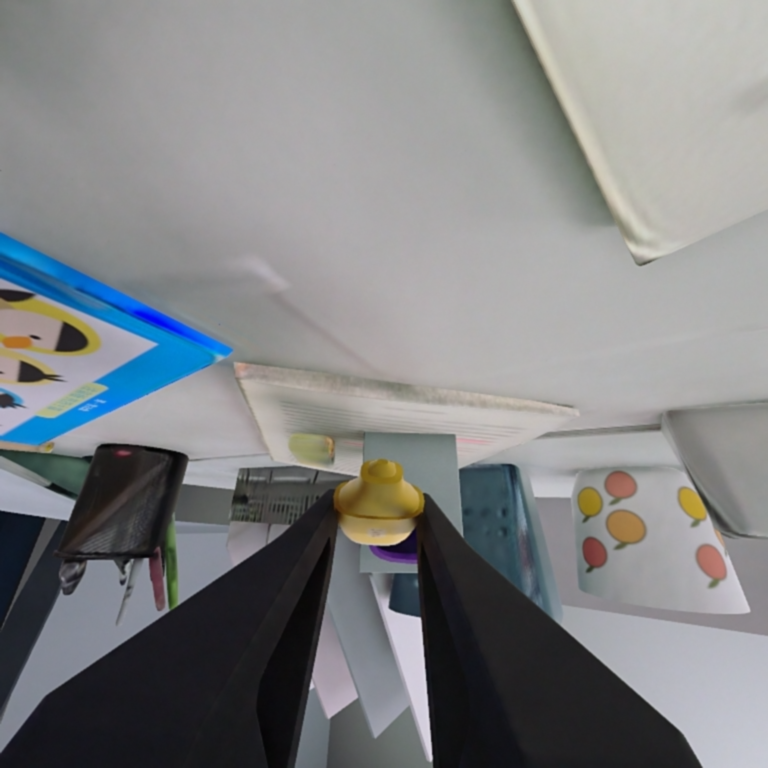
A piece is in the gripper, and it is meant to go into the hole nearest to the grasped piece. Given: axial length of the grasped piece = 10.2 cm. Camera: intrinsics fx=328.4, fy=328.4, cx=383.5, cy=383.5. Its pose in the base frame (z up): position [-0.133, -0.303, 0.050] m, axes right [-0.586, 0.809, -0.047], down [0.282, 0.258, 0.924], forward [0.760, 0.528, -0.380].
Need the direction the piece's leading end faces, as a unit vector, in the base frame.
[0.82, 0.56, 0.15]

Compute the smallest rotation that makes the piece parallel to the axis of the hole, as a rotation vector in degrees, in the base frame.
[-5, 7, -1]

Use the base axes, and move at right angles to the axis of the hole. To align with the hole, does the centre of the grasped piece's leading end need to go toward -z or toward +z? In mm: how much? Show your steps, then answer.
Move to the right ≈ 16.3 mm, along [-0.54, 0.84, -0.05]
Move toward the bottom of the picture ≈ 3.8 mm, along [-0.03, 0.04, 1.00]
z: 16.3 × -0.05 + 3.8 × 1.0 = 3.0 mm
So: +z, 3.0 mm

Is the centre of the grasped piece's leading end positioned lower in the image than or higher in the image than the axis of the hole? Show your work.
Leading end at [375, 531], hole at [409, 539]
Gap along the axis ≈ 9.5 mm
Pushed straight in, it lands at [375, 530]
Its miss has a component of 8.6 px toward the top of the picture
Scale that way ≈ 2.28 px/mm
Offset = 8.6 / 2.28 = 3.8 mm
So: higher

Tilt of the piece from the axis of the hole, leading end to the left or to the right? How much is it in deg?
right, 1°

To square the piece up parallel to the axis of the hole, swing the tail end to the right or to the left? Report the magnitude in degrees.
right, 1°

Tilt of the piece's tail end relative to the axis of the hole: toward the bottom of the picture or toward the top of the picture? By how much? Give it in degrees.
up, 9°

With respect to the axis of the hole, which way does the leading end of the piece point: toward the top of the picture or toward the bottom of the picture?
down

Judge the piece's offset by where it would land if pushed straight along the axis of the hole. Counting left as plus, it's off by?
16.3 mm

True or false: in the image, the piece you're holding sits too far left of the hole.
True

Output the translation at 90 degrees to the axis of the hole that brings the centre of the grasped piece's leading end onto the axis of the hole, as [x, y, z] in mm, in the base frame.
[-8.9, 13.8, 3.0]

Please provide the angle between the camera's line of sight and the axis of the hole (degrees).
8°

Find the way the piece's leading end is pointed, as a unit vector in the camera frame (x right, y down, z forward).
[-0.03, 0.52, 0.86]
